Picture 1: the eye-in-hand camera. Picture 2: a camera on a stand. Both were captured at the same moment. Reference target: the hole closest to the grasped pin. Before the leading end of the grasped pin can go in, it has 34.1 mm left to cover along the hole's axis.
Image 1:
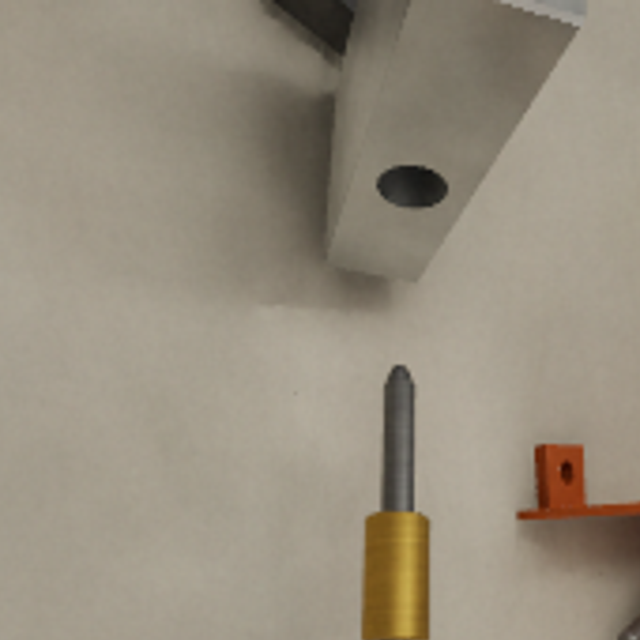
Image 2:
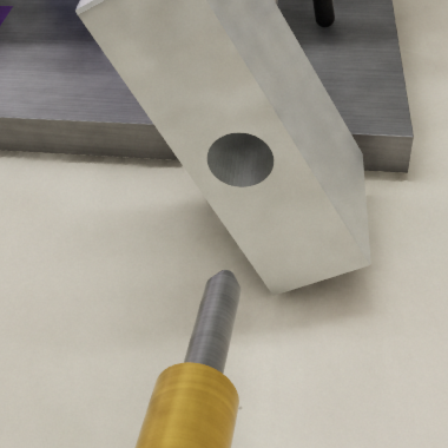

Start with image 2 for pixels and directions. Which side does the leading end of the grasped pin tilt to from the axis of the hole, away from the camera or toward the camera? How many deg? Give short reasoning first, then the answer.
If it were straight, the grasped pin would be seen about 43° from end-on
It's seen about 36° from end-on
Its back end leans 43 - 36 = 7° toward the camera, so its leading end points away from the camera
Answer: away, 7°
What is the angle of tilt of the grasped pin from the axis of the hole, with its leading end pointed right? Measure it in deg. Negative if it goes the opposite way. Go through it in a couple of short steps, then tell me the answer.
Leading end at (226, 276)
30 mm back along its center line: (195, 398)
If it were straight, that would be at (208, 421)
The difference has a component of 15.5 px left
At about 7.2 px/mm, that's 15.5 / 7.2 = 2.2 mm
Its back end leans asin(2.2 / 30) = 4° that way, so its leading end points right
Answer: 4
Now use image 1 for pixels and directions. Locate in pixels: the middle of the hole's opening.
(412, 188)
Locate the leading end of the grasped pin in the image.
(399, 368)
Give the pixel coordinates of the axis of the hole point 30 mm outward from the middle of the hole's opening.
(400, 346)
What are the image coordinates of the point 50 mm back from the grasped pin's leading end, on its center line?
(395, 633)
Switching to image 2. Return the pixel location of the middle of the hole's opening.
(240, 160)
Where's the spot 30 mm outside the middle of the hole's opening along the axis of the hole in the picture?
(227, 260)
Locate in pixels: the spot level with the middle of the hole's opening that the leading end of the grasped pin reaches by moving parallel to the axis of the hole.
(240, 160)
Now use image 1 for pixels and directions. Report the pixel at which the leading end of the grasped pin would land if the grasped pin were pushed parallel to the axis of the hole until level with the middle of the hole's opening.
(412, 188)
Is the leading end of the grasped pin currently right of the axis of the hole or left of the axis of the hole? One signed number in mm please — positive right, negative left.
0.1
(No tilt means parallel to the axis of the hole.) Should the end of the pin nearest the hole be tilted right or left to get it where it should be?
right
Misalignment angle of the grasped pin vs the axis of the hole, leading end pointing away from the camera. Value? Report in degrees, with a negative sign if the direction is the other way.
8
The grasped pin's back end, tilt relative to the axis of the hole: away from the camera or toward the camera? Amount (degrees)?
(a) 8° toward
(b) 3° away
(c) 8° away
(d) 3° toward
a
